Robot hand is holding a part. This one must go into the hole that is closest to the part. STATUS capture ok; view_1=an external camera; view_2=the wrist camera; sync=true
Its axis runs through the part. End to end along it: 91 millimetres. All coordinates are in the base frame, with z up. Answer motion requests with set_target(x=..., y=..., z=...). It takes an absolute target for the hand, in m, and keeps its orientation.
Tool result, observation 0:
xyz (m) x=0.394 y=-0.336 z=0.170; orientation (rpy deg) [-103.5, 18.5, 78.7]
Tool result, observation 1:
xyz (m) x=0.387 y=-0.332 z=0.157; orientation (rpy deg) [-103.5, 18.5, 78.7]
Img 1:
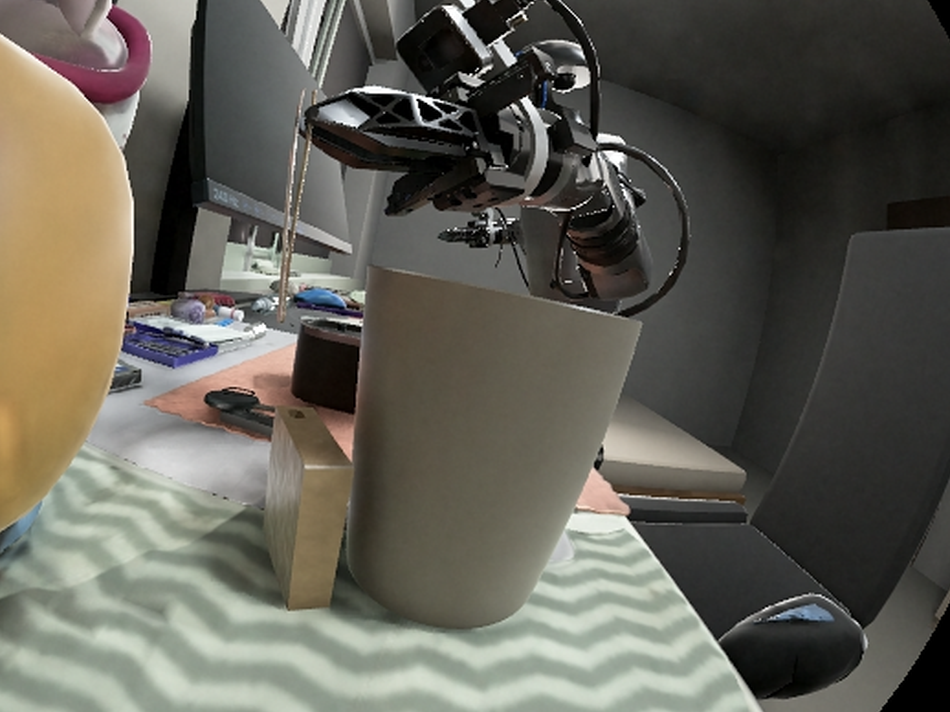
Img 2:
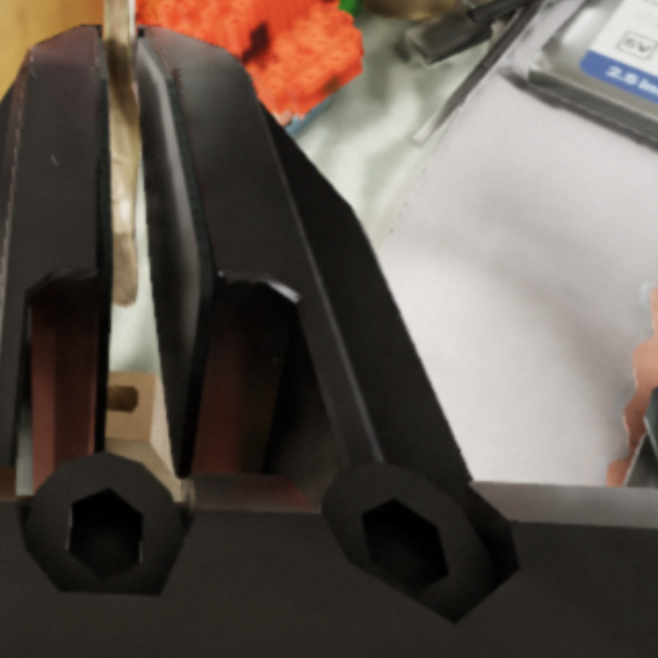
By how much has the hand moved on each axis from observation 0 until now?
x=-0.007 y=0.004 z=-0.013
